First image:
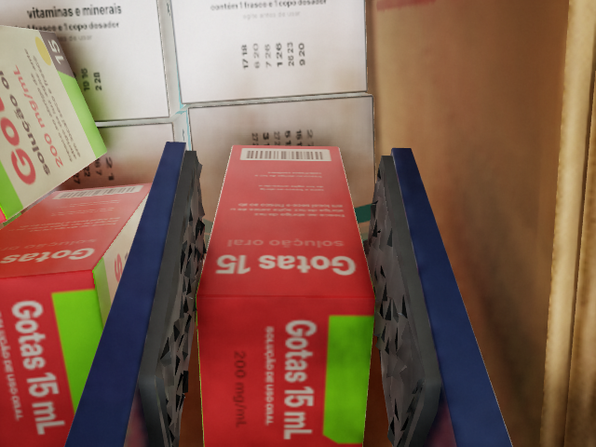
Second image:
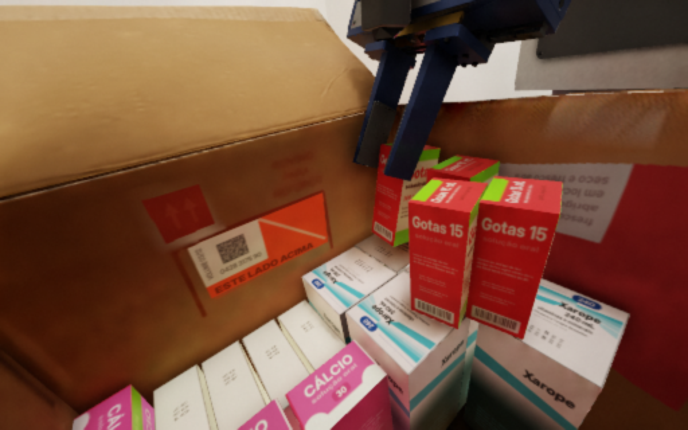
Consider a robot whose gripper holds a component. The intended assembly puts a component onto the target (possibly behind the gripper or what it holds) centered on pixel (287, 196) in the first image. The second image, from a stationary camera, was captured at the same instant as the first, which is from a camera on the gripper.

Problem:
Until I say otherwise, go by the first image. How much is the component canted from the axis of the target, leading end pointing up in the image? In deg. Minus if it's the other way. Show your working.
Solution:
Leading end at (284, 203)
50 mm back along its center line: (284, 283)
If it were straight, that would be at (296, 249)
The difference has a component of 35.1 px down in the image
At about 3.84 px/mm, that's 35.1 / 3.84 = 9.1 mm
Its rear end leans asin(9.1 / 50) = 10° that way, so its leading end points up in the image
Final answer: 10

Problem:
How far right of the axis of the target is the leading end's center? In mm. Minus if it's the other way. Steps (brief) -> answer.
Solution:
Leading end at (284, 203), target at (287, 196)
Gap along the axis ≈ 11.9 mm
Pushed straight on, it lands at (282, 195)
Its miss has a component of 4.5 px left
Scale that way ≈ 2.93 px/mm
Offset = 4.5 / 2.93 = 1.5 mm
Final answer: -1.5

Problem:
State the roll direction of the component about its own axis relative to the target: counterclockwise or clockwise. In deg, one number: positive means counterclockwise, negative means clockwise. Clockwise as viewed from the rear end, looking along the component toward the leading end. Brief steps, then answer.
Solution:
Across its leading end, its midline runs from (233, 202) to (336, 204)
Matched to the target, that would run from (233, 206) to (336, 200)
So it's rolled about 4° clockwise
Final answer: -4

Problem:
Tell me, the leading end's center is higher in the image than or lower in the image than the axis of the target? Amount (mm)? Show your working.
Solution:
Leading end at (284, 203), target at (287, 196)
Gap along the axis ≈ 11.9 mm
Pushed straight on, it lands at (282, 195)
Its miss has a component of 1.2 px up in the image
Scale that way ≈ 2.87 px/mm
Offset = 1.2 / 2.87 = 0.4 mm
Final answer: Higher, 0.4 mm

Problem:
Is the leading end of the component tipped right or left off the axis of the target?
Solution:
Right

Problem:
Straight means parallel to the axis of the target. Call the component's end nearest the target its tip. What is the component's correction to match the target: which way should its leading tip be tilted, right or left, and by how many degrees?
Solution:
Left, 3 degrees
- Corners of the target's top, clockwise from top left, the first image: (186, 106), (374, 93), (379, 278), (205, 293)
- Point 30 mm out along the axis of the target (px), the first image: (293, 218)
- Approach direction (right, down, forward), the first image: [-0.08, -0.26, 0.96]
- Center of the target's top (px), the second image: (396, 243)
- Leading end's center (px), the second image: (396, 234)
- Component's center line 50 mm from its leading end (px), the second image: (403, 187)
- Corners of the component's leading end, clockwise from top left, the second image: (371, 231), (399, 223), (422, 237), (393, 247)
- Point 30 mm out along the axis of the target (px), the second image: (395, 218)
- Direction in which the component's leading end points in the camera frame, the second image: [-0.04, 0.90, 0.43]
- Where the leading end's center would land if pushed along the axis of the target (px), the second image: (397, 244)
